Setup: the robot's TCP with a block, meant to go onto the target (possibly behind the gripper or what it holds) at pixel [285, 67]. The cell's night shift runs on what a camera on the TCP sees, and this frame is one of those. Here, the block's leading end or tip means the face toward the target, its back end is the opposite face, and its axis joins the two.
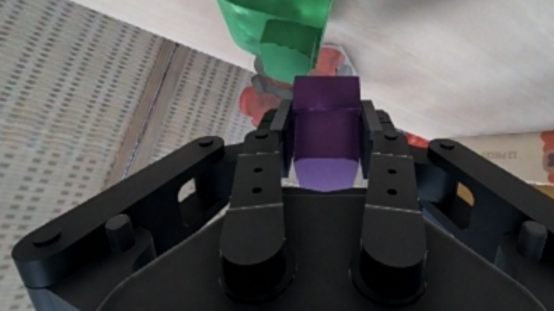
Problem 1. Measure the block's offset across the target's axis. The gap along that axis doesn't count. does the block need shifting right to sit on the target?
no

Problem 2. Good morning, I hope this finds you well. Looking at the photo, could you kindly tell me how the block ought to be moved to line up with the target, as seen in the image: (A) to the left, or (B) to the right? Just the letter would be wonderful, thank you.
A

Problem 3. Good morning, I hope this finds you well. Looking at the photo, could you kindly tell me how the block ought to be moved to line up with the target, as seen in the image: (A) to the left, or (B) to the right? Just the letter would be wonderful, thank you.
A

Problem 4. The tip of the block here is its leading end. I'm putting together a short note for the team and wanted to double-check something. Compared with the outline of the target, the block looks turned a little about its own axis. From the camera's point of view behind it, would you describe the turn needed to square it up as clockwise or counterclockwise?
Clockwise

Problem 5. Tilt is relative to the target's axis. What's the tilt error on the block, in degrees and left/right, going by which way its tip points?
10° left

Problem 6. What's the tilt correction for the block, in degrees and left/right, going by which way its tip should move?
10° right

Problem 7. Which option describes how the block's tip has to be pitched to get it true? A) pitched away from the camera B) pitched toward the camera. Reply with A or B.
B

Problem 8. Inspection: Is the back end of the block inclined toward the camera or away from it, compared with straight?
The back end is inclined 16° toward the camera.
